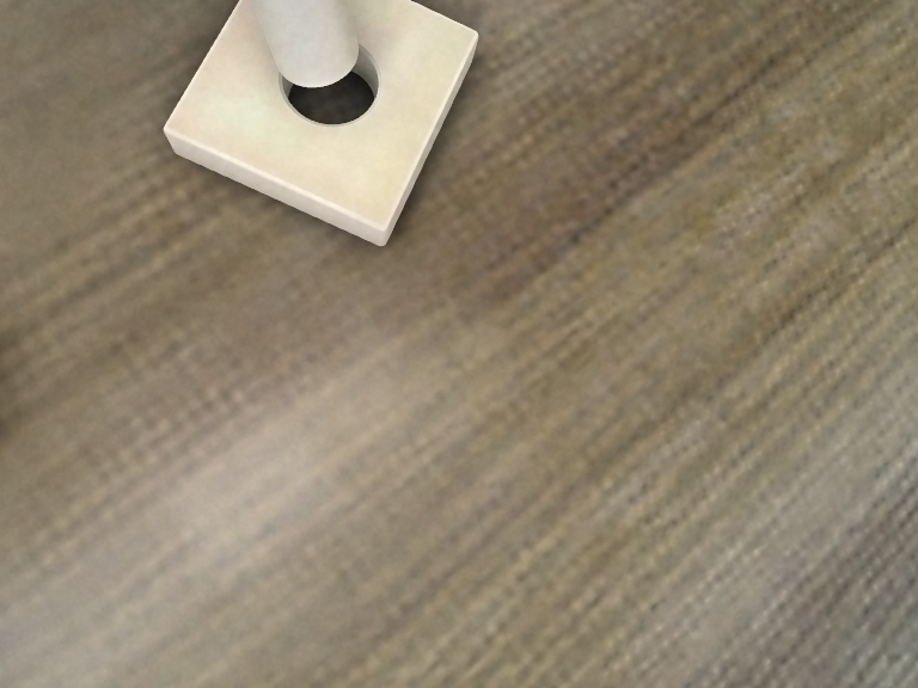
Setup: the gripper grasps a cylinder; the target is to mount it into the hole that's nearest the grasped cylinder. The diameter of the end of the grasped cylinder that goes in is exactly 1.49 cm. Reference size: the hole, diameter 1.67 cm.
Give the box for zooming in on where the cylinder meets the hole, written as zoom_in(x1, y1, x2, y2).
zoom_in(230, 0, 430, 200)
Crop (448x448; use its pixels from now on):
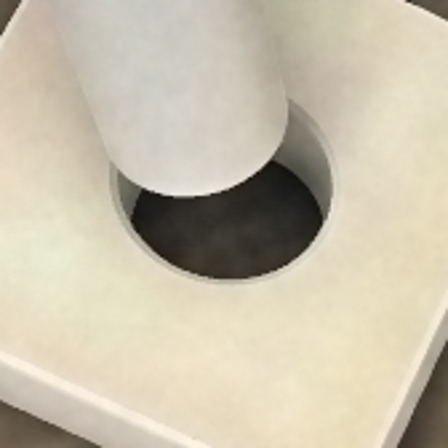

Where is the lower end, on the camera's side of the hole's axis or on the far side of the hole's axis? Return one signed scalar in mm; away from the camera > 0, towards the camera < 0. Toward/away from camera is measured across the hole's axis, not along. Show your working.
Lower end at [196, 122], hole at [226, 180]
Gap along the axis ≈ 4.9 mm
Pushed straight in, it lands at [199, 157]
Its miss has a component of 22.6 px away from the camera
Scale that way ≈ 11.09 px/mm
Offset = 22.6 / 11.09 = 2.0 mm
So: +2.0

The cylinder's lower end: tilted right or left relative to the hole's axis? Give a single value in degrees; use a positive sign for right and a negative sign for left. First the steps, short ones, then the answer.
Lower end at [196, 122]
10 mm back along its center line: [164, 23]
If it were straight, that would be at [189, 40]
The difference has a component of 24.3 px left
At about 13.85 px/mm, that's 24.3 / 13.85 = 1.8 mm
Its rear end leans asin(1.8 / 10) = 10° that way, so its lower end points right
So: +10

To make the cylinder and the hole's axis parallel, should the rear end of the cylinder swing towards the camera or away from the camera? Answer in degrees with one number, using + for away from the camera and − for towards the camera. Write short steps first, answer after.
Lower end at [196, 122]
10 mm back along its center line: [164, 23]
If it were straight, that would be at [189, 40]
The difference has a component of 20.4 px away from the camera
At about 12.22 px/mm, that's 20.4 / 12.22 = 1.7 mm
Its rear end leans asin(1.7 / 10) = 10° that way, so its lower end points towards the camera
So: -10

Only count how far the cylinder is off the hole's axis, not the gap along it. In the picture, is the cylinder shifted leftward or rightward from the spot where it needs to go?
It's shifted leftward.

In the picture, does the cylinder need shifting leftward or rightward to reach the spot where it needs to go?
It needs shifting rightward.
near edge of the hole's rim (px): [233, 277]
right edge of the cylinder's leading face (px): [288, 109]
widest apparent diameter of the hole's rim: 213 px
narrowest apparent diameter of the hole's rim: 188 px
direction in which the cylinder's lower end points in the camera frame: [0.05, 0.34, 0.94]
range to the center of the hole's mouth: 14.2 cm
